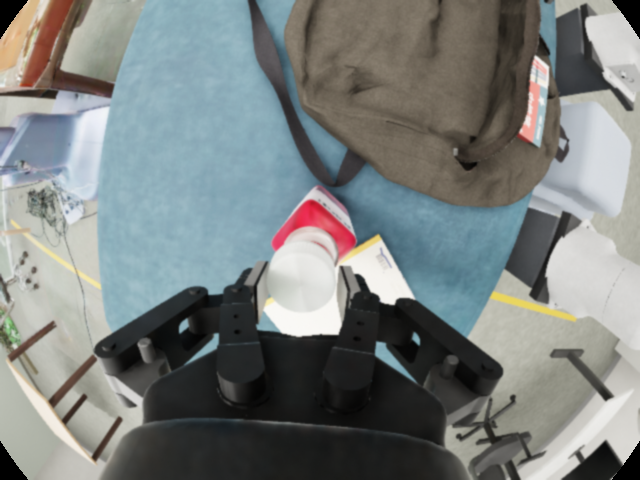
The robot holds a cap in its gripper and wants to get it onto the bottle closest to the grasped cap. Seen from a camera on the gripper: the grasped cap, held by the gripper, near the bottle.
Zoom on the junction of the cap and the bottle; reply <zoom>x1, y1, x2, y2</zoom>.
<zoom>250, 210, 350, 310</zoom>
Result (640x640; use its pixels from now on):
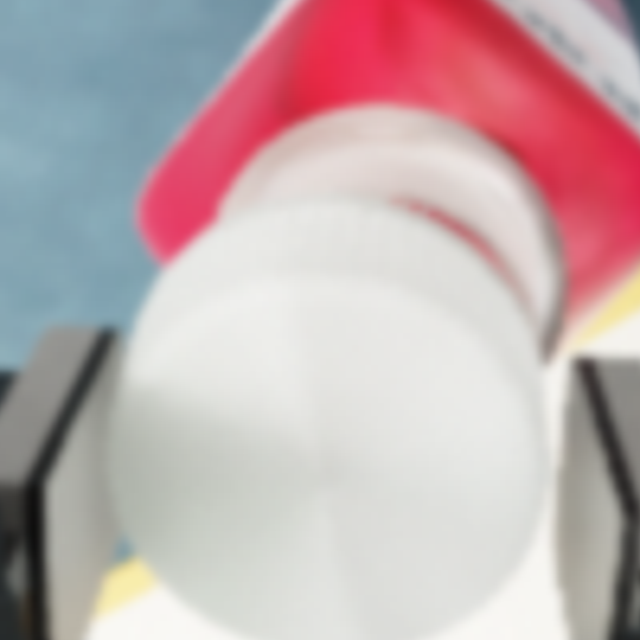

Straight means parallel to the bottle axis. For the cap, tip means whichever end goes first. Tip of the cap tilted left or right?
Left

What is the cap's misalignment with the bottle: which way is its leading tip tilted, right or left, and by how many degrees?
Left, 4 degrees

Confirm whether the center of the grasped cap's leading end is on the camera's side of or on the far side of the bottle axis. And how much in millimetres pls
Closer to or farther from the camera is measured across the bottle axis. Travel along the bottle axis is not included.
2.4 mm to the far side

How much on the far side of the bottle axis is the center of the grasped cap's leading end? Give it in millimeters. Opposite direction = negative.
2.4

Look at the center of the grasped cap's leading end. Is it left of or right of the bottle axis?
Left

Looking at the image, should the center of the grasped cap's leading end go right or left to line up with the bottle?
Right

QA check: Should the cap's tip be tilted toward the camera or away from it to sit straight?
The tip should be tilted 4° away from the camera.

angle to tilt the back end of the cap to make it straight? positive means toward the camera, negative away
+4°

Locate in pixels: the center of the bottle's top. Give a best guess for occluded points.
(371, 351)

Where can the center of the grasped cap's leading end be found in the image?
(336, 386)

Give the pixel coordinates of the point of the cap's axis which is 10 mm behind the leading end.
(332, 436)

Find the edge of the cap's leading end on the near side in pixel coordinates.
(380, 195)

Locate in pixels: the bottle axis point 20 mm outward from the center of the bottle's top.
(354, 436)

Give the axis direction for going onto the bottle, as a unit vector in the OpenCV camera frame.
[0.04, -0.29, 0.96]

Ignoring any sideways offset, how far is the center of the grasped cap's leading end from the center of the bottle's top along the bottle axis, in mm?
4.8 mm

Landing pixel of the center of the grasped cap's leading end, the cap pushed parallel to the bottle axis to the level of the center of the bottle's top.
(341, 367)

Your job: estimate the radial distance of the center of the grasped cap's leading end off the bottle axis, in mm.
3.5
